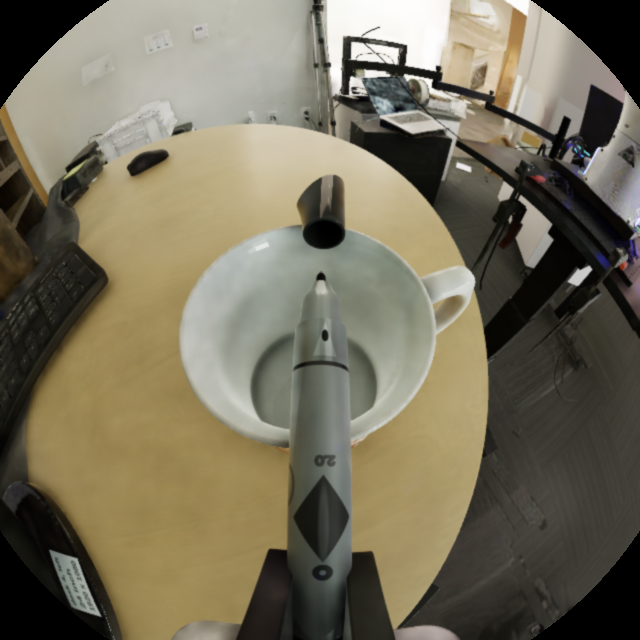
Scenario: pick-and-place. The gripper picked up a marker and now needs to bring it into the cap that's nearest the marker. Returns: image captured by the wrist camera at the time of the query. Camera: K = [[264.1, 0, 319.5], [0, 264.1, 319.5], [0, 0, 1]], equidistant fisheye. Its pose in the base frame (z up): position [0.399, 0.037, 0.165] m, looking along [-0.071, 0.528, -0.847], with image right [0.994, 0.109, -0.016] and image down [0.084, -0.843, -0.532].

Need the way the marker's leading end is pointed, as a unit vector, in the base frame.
[-0.10, 0.99, 0.00]
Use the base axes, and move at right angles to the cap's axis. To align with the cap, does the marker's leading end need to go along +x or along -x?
+x
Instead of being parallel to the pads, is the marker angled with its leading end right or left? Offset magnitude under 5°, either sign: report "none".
none
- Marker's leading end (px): (321, 270)
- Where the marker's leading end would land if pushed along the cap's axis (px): (322, 238)
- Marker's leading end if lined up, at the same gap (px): (323, 266)
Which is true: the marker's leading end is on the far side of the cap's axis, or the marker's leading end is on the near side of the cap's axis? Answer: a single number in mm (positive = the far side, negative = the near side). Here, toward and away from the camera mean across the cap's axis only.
2.3
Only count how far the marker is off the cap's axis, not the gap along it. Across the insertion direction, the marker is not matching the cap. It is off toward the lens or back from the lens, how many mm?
Back from the lens, 2.3 mm.
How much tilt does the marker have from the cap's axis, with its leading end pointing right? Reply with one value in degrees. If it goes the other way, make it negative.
-1
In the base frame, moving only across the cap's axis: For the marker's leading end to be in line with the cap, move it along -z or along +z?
+z
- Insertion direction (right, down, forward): [0.03, -0.85, 0.52]
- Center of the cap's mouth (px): (324, 234)
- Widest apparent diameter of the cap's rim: 37 px
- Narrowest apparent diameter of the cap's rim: 27 px
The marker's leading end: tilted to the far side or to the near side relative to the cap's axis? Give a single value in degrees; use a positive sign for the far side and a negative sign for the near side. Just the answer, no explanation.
1
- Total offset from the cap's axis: 2.4 mm
